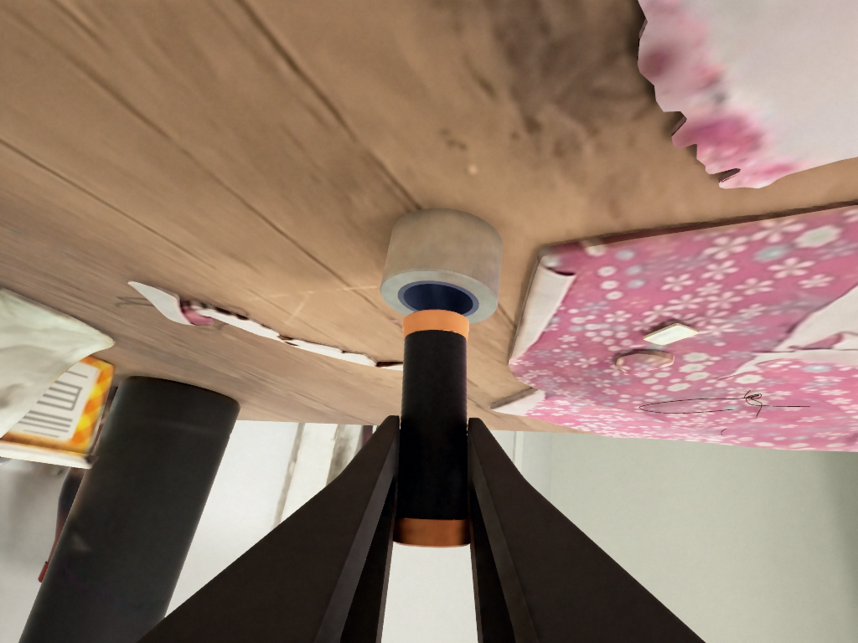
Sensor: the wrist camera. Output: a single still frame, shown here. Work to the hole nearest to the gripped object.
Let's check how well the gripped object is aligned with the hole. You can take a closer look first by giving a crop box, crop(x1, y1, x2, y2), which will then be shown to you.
crop(200, 210, 570, 580)
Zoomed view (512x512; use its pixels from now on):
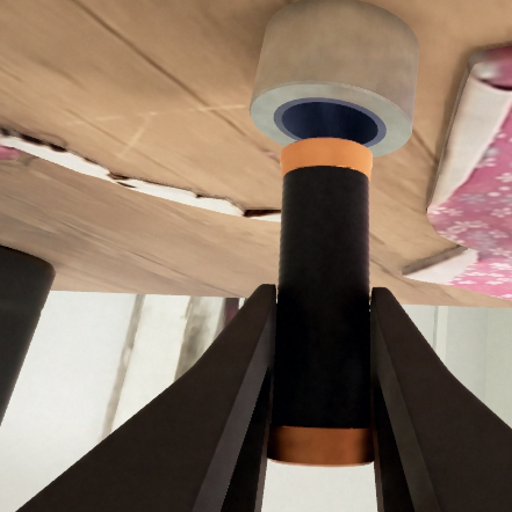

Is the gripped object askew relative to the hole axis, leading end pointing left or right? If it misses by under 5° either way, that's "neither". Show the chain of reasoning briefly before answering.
Leading end at (326, 153)
50 mm back along its center line: (321, 416)
If it were straight, that would be at (287, 413)
The difference has a component of 34.3 px right
At about 5.7 px/mm, that's 34.3 / 5.7 = 6.0 mm
Its back end leans asin(6.0 / 50) = 7° that way, so its leading end points left
So: Left

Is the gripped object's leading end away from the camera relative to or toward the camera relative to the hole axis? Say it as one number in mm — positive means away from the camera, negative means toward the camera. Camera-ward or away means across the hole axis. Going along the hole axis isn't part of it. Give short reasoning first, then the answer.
Leading end at (326, 153), hole at (329, 126)
Gap along the axis ≈ 6.6 mm
Pushed straight in, it lands at (330, 125)
Its miss has a component of 0.7 px toward the camera
Scale that way ≈ 2.1 px/mm
Offset = 0.7 / 2.1 = 0.3 mm
So: -0.3

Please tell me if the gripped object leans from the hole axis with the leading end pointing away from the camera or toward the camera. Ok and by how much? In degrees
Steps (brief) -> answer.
If it were straight, the gripped object would be seen about 66° from end-on
It's seen about 69° from end-on
Its back end leans 69 - 66 = 3° away from the camera, so its leading end points toward the camera
So: Toward, 3°
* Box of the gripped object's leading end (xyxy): [280, 136, 372, 168]
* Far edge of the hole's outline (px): (326, 145)
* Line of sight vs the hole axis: 64°
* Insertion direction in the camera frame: [0.14, -0.91, 0.40]
